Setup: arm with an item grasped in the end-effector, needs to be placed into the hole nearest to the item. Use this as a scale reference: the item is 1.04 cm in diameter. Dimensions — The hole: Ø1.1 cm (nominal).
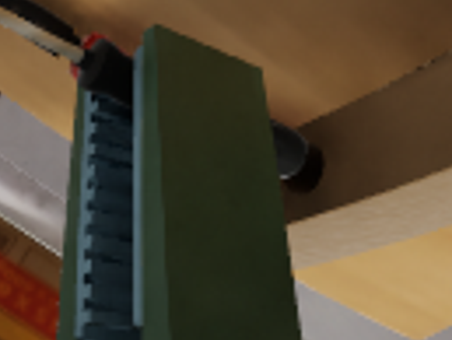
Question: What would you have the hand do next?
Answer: Swing the item's tail end 6° toward the bottom of the picture and 4° nearer to the camera, pivoting on its leading end. Move the item 1.7 mm toward the bottom of the picture. Then guide it straight in.

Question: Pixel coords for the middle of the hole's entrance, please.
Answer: [303, 168]

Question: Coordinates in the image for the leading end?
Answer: [293, 157]

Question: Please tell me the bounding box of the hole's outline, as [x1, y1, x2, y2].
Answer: [283, 142, 324, 195]

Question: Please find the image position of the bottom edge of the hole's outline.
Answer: [295, 194]

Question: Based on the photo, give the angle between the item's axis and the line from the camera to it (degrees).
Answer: 49

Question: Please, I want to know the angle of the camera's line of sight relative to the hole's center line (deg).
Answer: 44

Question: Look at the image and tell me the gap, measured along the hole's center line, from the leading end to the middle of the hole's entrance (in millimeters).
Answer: 3.3

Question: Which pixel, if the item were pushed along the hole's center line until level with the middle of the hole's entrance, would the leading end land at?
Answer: [304, 160]

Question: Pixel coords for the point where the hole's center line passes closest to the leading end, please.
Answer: [292, 165]
